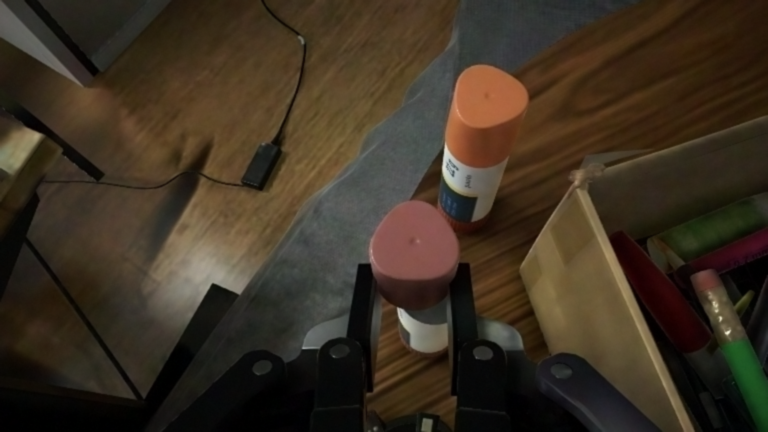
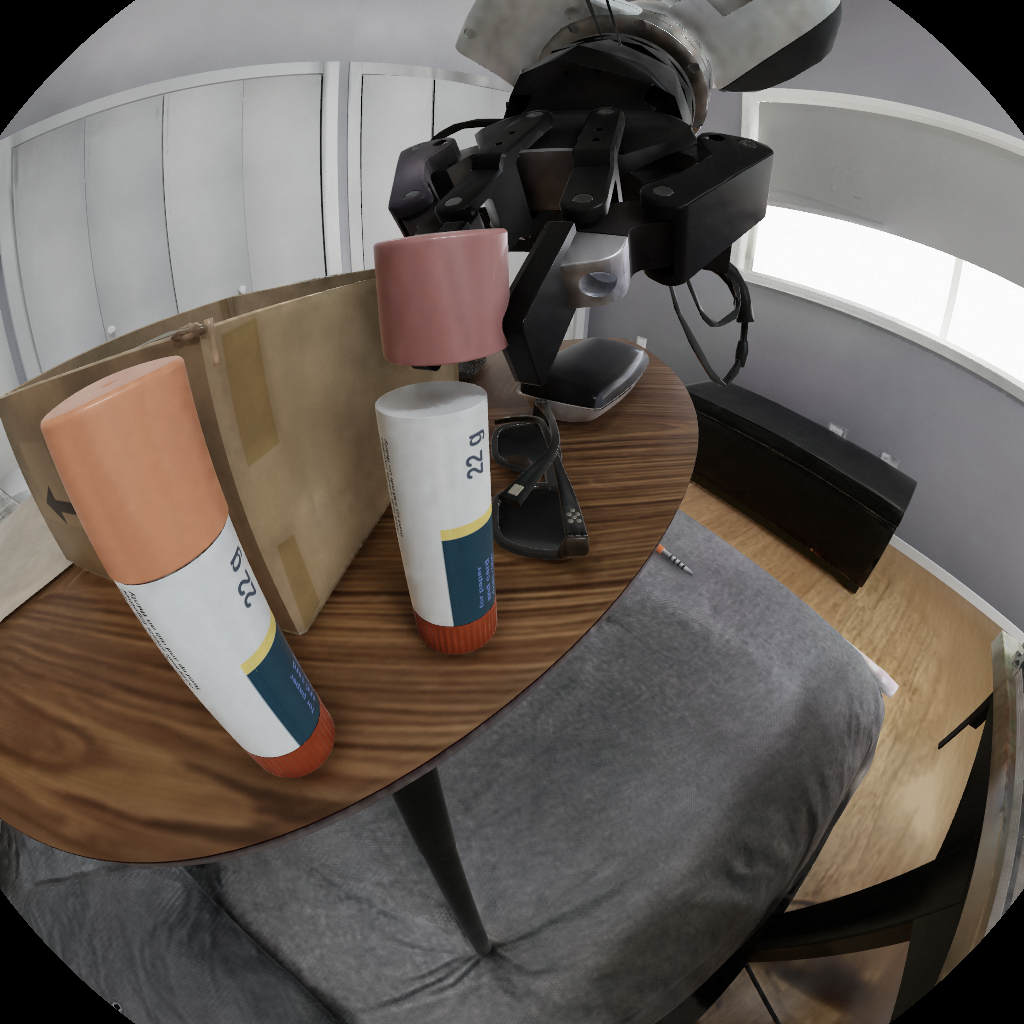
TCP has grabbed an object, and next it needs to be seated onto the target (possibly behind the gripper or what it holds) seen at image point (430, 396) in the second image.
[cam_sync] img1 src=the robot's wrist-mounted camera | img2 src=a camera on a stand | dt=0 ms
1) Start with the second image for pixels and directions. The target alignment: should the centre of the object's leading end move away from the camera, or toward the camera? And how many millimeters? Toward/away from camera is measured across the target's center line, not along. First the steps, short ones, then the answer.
The second image: leading end at (447, 345), target at (430, 396)
The first image: leading end at (413, 270), target at (433, 287)
Let g be the gap along the axis, d the offset away from the second image's camera, and s the offset to the right in the second image
s ≈ 4.6 mm
In the second image it looks 10.8 mm out along the axis: 0.95 g + 0.31 d - 0.01 s = 10.8
In the first image it looks 4.2 mm out along the axis: 0.26 g - 0.69 d - 0.68 s = 4.2
Solving: g = 13.3 mm, d = -5.6 mm
=> away, 5.6 mm

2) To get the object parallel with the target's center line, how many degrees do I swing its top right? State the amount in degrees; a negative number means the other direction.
3

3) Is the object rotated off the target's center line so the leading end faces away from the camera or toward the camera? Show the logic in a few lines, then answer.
If it were straight, the object would be seen about 78° from end-on
It's seen about 74° from end-on
Its top leans 78 - 74 = 4° toward the camera, so its leading end points away from the camera
=> away
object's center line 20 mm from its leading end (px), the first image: (414, 247)
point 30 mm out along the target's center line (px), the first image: (437, 262)
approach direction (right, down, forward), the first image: [0.04, 0.37, 0.93]
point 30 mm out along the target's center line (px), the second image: (421, 270)
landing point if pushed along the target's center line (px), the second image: (451, 402)
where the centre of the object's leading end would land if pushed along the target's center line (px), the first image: (413, 281)
